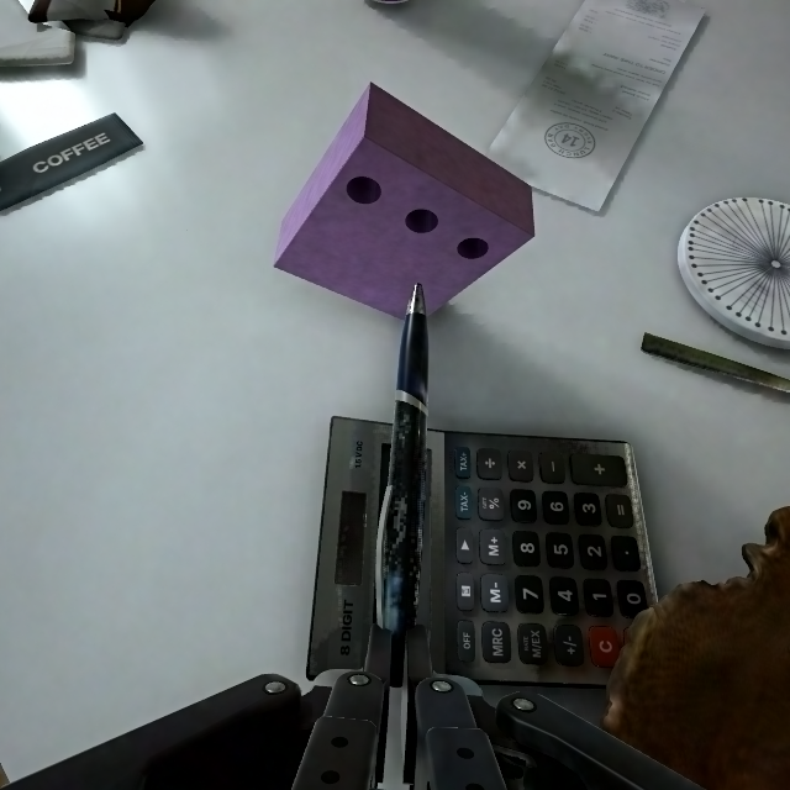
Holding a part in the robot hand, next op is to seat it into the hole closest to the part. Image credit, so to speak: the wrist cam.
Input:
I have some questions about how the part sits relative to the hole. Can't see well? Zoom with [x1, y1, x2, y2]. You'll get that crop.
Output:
[280, 190, 510, 420]
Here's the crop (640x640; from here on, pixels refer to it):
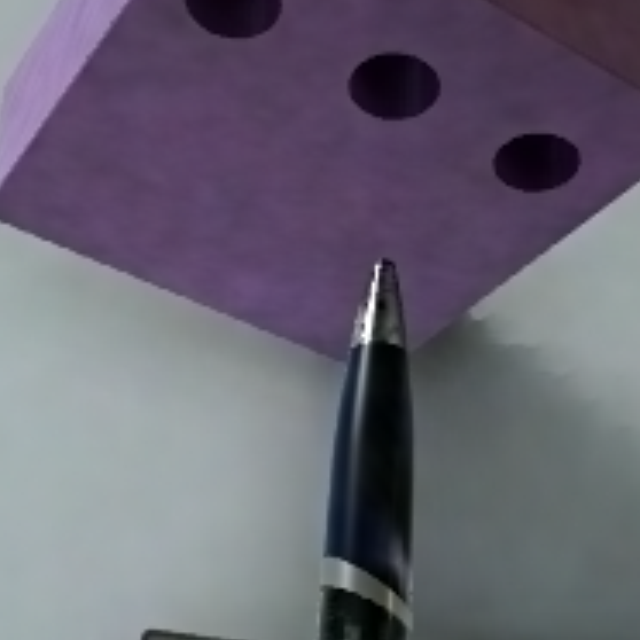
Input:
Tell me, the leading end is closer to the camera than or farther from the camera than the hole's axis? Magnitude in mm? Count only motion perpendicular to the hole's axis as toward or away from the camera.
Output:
6 mm farther
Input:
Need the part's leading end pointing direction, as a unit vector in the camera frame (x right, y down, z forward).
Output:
[0.06, -0.94, 0.33]
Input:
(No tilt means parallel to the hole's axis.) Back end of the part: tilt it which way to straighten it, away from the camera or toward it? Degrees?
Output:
Toward the camera, 5°
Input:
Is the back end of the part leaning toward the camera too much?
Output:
No
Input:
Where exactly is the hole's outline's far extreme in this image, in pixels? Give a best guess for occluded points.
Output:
(392, 119)
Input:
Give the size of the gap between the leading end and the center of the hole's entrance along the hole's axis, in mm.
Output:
27
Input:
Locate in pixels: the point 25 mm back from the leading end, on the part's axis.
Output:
(374, 425)
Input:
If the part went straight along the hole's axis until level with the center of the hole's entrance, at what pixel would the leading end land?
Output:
(390, 117)
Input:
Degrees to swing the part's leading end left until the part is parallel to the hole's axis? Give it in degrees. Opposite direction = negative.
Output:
0
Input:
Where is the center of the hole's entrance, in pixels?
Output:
(394, 87)
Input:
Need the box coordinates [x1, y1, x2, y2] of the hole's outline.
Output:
[348, 52, 439, 119]
